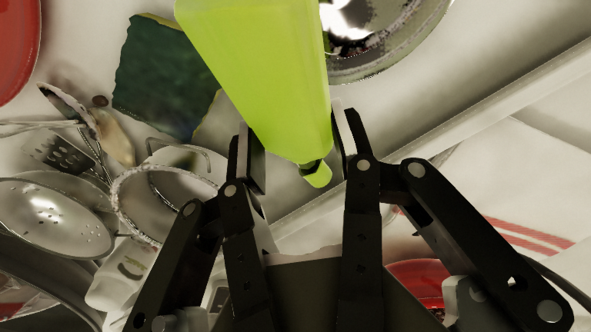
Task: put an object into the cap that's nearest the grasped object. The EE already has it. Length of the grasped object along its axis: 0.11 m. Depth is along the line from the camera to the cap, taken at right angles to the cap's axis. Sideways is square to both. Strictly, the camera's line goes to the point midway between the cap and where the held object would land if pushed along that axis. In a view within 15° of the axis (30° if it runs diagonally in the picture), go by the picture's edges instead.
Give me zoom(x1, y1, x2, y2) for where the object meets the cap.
zoom(230, 100, 330, 200)
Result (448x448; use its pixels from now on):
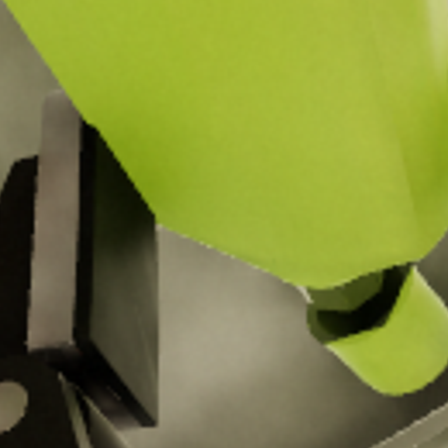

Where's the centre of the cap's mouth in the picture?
(358, 293)

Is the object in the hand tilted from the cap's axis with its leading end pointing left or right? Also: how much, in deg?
10° left

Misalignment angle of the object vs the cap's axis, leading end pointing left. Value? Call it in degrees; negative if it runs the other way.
10

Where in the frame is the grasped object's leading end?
(340, 269)

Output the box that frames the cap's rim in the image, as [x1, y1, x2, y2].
[315, 252, 403, 336]

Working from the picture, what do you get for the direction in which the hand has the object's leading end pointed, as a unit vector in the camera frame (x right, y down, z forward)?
[0.21, 0.41, 0.89]

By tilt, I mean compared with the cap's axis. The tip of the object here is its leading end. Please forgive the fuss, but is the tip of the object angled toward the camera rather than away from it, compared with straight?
No

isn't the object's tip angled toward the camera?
no

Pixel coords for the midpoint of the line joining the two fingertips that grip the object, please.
(275, 74)

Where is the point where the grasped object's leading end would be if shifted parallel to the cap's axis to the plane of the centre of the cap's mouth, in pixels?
(360, 291)

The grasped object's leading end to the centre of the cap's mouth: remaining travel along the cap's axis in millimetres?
6.0 mm

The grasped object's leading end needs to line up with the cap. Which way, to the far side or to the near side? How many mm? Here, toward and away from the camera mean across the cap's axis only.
0.1 mm to the near side

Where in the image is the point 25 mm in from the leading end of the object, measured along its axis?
(308, 188)

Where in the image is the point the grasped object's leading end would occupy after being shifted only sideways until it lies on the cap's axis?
(338, 271)
